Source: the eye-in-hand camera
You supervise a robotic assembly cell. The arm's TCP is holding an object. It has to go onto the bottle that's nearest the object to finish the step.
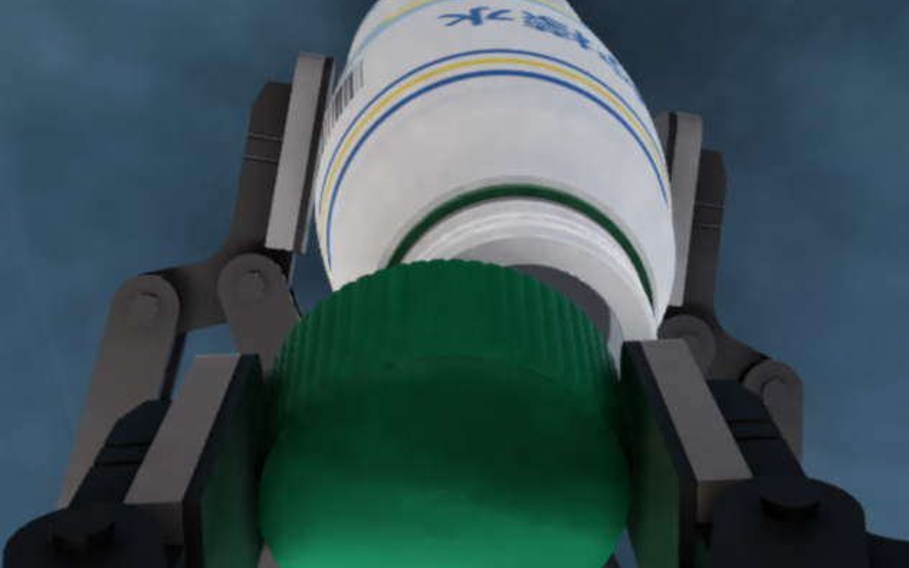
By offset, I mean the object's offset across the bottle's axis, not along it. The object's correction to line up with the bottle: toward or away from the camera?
Toward
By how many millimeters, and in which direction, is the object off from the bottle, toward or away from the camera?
0.7 mm away from the camera
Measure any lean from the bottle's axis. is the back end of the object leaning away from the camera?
yes
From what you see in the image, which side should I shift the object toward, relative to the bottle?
The right
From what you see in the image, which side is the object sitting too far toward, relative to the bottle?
The left
